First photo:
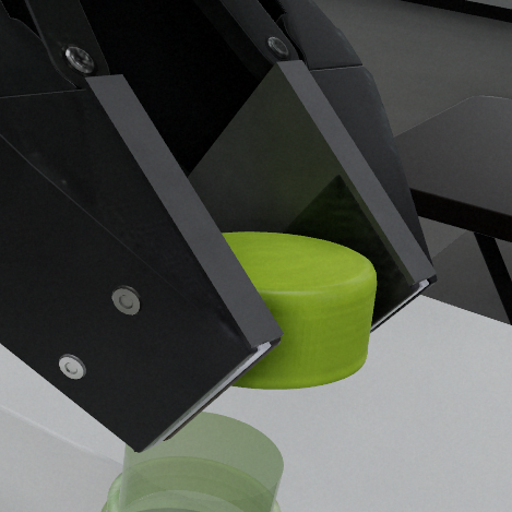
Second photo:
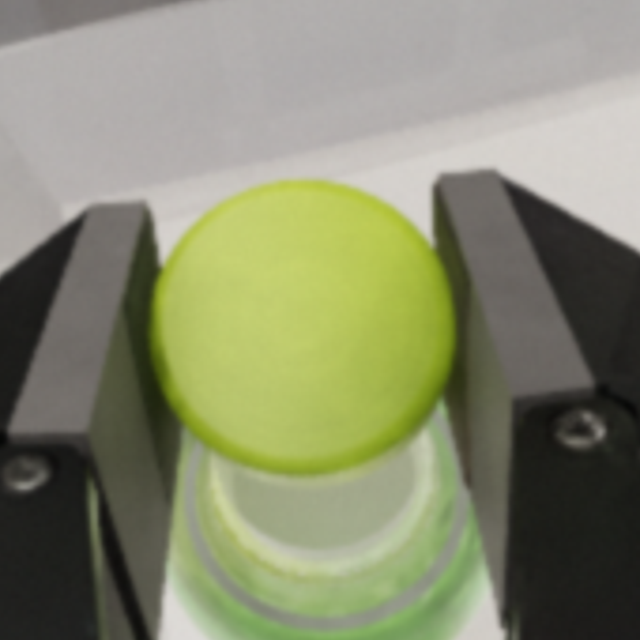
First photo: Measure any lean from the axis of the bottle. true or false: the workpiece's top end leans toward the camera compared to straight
false
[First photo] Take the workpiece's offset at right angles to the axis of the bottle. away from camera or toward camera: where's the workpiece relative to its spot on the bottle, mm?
toward camera, 3.5 mm
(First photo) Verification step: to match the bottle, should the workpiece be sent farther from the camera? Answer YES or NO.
YES
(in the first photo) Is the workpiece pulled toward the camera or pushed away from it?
pulled
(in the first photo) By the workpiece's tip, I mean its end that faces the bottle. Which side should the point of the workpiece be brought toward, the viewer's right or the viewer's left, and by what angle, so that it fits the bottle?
The viewer's left, 6°
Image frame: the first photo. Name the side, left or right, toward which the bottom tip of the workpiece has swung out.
right
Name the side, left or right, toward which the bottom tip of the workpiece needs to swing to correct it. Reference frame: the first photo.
left
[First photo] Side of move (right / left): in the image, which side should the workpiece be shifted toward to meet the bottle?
Left
